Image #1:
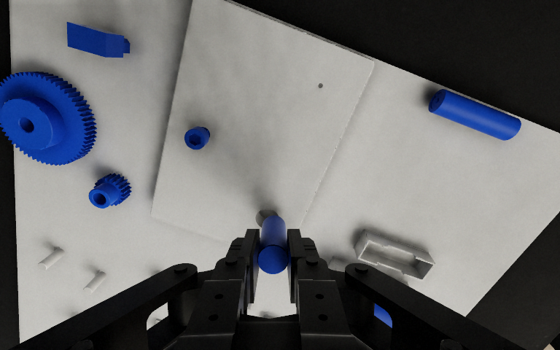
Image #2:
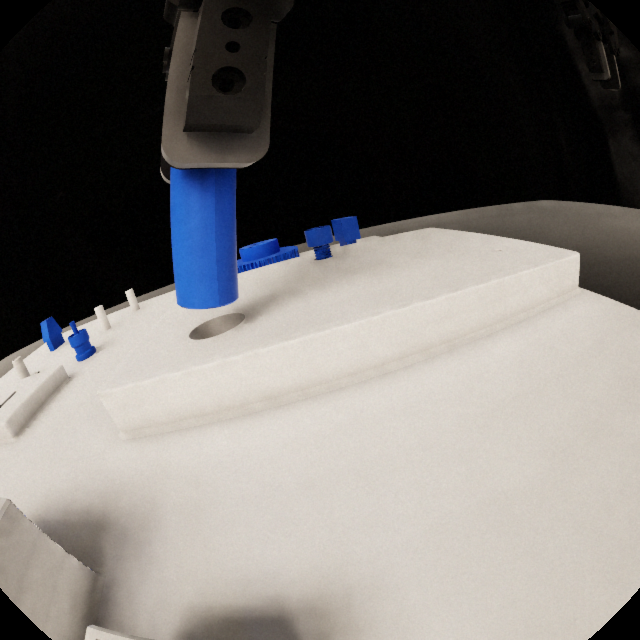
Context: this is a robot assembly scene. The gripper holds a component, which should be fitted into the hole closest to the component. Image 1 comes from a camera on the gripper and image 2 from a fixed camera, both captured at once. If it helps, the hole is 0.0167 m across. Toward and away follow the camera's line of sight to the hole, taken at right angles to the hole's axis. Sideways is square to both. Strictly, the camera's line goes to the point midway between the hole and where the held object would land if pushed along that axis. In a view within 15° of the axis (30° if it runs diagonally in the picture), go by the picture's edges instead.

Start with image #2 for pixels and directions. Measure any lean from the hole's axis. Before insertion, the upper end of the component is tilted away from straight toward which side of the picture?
Right
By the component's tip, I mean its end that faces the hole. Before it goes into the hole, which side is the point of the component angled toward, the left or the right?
It's angled toward the left.
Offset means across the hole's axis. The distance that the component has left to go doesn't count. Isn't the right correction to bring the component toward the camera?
No
